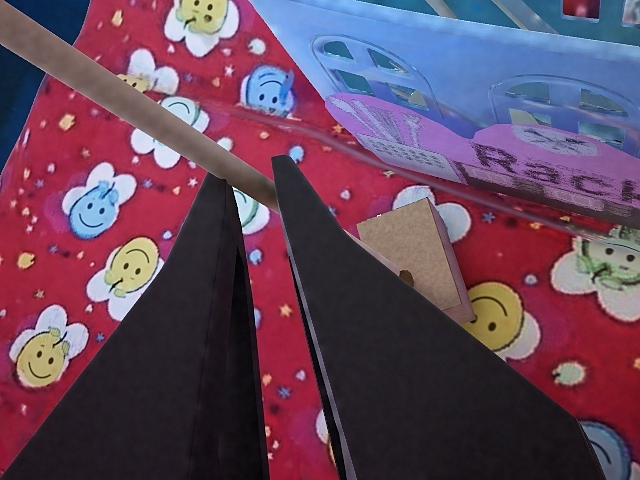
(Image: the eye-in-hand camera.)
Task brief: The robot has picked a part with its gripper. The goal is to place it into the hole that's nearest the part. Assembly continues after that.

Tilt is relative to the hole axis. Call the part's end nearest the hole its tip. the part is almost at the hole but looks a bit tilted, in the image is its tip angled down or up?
its tip is angled up.
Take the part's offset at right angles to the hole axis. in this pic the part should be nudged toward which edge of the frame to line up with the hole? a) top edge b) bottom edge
a
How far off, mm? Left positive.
-3.3 mm
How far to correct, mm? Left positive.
3.3 mm
